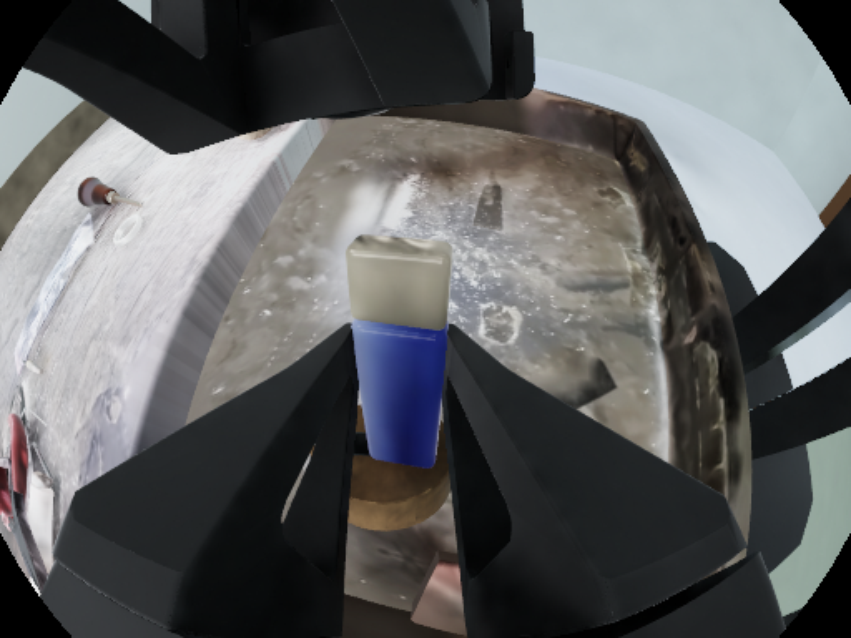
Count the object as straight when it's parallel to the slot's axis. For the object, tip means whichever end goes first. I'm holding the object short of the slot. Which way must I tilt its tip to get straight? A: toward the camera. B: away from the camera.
A
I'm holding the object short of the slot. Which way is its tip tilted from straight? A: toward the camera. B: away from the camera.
B
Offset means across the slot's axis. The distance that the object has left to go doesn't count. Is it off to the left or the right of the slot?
right
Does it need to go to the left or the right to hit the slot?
left
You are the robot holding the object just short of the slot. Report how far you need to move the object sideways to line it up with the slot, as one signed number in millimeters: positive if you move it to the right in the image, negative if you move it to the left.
-7.5 mm
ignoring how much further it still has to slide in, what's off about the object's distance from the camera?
it's too close
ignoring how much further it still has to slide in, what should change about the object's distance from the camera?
make it farther
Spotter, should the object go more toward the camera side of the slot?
No
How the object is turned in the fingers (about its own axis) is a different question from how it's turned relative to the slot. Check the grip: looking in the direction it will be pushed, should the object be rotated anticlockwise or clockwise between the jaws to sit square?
It should be rotated anticlockwise between the jaws.
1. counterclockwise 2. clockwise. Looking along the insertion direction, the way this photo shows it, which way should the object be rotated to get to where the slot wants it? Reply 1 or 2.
1
